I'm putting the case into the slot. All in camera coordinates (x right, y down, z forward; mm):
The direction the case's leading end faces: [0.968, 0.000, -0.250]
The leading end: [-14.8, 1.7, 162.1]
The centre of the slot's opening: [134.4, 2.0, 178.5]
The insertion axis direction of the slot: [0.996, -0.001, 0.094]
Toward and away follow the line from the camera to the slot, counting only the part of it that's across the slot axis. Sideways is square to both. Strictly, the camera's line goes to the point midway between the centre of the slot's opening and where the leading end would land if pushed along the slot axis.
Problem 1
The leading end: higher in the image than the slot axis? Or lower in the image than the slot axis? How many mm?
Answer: 0 mm

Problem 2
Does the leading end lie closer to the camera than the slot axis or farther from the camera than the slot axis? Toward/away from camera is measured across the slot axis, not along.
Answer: closer

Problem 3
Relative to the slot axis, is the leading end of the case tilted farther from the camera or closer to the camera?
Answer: closer
